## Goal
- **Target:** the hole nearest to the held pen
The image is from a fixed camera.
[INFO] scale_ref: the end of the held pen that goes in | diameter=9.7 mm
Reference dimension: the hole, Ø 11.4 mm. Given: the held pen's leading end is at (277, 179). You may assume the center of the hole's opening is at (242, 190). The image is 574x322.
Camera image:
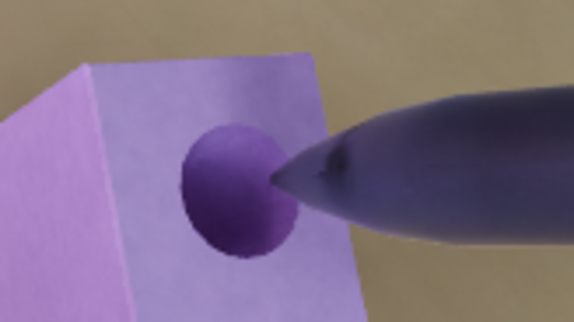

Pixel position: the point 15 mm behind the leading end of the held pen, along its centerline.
(393, 173)
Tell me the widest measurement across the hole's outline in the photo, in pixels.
138 px
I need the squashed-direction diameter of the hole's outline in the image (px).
117 px
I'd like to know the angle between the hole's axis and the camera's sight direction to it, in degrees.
32°
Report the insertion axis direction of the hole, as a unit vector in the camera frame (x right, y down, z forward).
[-0.57, 0.21, 0.79]
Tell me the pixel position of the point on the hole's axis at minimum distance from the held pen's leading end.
(280, 175)
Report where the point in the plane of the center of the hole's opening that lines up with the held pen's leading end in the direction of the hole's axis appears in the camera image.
(238, 194)
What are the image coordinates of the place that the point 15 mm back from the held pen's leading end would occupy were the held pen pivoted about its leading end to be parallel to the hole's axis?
(390, 136)
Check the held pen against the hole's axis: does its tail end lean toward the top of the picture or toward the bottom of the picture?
down
